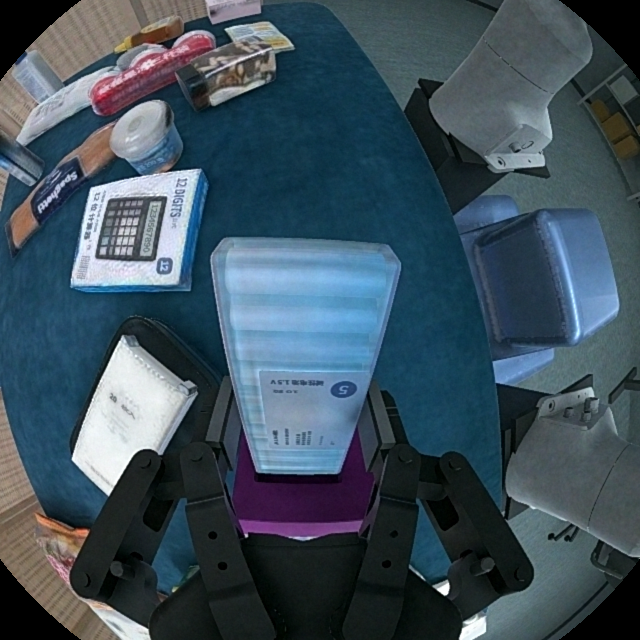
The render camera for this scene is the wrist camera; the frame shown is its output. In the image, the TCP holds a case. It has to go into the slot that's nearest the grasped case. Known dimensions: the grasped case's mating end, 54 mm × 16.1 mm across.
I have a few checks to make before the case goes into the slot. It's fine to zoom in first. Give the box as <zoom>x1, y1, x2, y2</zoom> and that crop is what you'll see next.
<zoom>80, 140, 450, 510</zoom>
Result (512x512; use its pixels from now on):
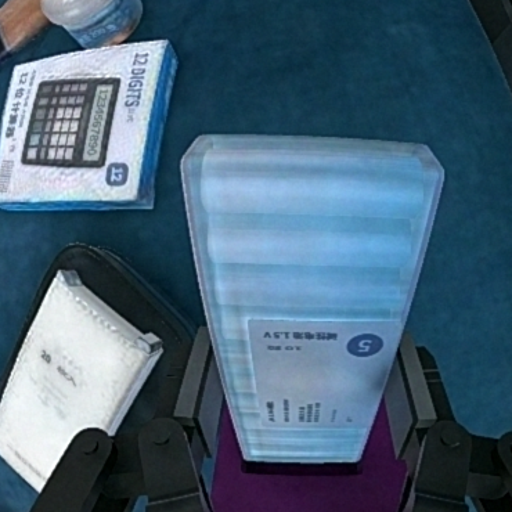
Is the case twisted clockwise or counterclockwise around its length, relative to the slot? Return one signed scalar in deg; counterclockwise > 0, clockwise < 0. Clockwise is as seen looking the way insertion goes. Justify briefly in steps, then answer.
Across its leading end, its midline runs from (245,446) to (358,448)
Matched to the slot, that would run from (245,446) to (358,448)
So it's rolled about 0°
So: 0
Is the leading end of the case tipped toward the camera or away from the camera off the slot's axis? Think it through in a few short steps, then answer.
If it were straight, the case would be seen about 29° from end-on
It's seen about 23° from end-on
Its tail end leans 29 - 23 = 6° toward the camera, so its leading end points away from the camera
So: away
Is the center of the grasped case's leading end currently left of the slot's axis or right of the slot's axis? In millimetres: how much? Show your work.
Leading end at (301,448), slot at (301,457)
Gap along the axis ≈ 5.1 mm
Pushed straight in, it lands at (301,453)
Its miss has a component of 0.3 px left
Scale that way ≈ 2.07 px/mm
Offset = 0.3 / 2.07 = 0.1 mm
So: left, 0.1 mm
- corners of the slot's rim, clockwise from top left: (243,438), (359,440), (363,474), (240,472)
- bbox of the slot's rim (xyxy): [240, 438, 363, 474]
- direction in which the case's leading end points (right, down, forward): [-0.07, 0.80, 0.60]
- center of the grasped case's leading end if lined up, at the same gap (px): (302,452)
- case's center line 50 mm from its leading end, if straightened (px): (303,385)
